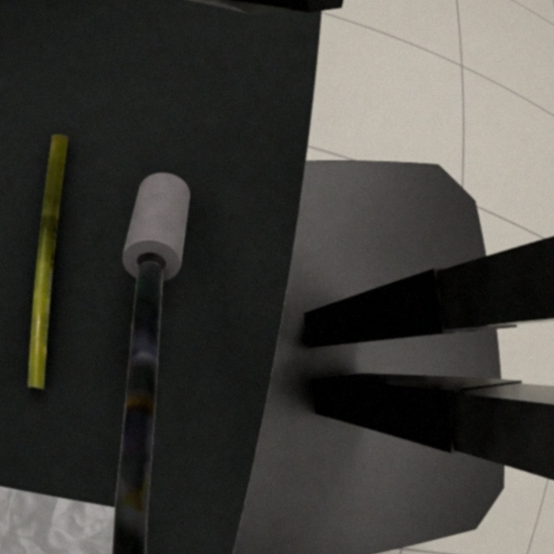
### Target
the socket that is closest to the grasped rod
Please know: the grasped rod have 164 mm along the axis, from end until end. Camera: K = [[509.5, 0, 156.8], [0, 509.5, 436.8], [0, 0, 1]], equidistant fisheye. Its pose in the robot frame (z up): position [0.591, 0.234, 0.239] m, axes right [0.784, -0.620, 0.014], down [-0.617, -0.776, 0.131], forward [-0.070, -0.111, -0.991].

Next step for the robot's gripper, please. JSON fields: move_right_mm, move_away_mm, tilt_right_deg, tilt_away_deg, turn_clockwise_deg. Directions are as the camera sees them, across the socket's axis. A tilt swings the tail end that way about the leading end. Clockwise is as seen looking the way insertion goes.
{"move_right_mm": 0.0, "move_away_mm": -0.5, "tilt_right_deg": -4, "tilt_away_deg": -3, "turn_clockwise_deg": 0}
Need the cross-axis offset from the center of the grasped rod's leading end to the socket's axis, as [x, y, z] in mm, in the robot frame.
[0.2, 0.2, 0.4]
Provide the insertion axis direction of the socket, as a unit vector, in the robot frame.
[0.60, 0.56, -0.57]
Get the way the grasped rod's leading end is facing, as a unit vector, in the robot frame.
[0.57, 0.63, -0.52]
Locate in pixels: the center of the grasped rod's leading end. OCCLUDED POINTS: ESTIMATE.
[150, 266]
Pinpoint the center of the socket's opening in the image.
[151, 262]
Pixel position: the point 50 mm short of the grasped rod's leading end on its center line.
[139, 411]
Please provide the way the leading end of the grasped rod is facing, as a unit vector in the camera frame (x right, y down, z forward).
[0.05, -0.91, 0.40]
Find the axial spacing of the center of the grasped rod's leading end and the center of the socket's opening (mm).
1.6 mm
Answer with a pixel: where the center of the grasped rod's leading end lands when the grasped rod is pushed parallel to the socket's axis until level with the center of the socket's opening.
[151, 263]
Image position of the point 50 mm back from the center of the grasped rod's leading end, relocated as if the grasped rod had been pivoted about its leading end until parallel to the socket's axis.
[126, 404]
